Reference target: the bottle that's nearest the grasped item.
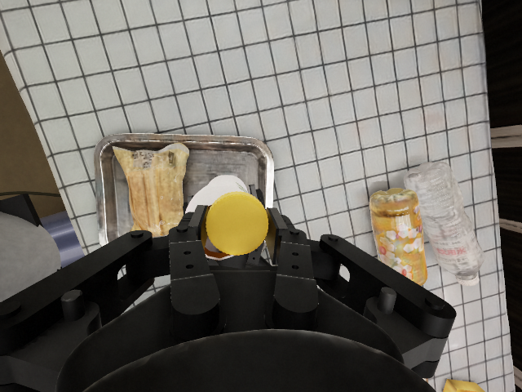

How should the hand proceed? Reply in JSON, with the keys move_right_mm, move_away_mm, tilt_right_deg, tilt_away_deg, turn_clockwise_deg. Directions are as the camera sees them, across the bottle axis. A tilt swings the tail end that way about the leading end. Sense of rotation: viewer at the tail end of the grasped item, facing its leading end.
{"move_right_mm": -11.3, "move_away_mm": 13.1, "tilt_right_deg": 0, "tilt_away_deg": 0, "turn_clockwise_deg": 0}
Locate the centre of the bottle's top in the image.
(219, 236)
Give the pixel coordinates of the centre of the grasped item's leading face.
(237, 220)
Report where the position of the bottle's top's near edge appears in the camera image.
(220, 212)
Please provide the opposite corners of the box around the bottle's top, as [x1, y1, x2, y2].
[193, 212, 243, 260]
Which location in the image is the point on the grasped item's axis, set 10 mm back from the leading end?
(237, 224)
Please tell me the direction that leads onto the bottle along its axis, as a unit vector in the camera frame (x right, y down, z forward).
[-0.11, -0.14, 0.98]
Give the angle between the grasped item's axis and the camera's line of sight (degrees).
14 degrees
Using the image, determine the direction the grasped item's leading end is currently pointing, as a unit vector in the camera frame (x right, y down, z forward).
[-0.12, -0.14, 0.98]
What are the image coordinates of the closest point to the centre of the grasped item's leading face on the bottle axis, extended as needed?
(218, 238)
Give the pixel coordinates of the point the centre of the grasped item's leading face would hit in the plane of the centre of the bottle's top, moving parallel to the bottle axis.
(237, 219)
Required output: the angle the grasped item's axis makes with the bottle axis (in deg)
0 degrees
